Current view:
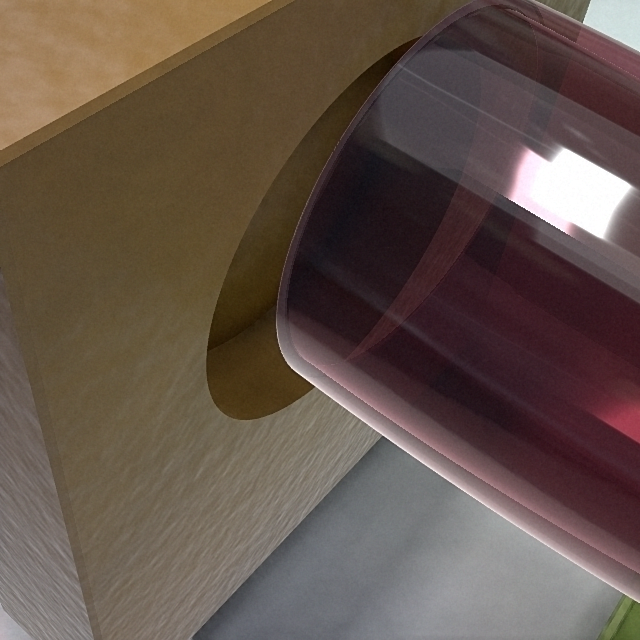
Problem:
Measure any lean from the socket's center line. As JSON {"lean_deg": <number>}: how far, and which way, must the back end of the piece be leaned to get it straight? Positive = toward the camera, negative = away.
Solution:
{"lean_deg": -3}
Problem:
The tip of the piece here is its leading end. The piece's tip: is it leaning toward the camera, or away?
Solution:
away
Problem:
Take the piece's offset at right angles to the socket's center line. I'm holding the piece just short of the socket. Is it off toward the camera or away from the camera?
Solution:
It's off away from the camera.
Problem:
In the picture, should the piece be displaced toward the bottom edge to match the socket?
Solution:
Yes
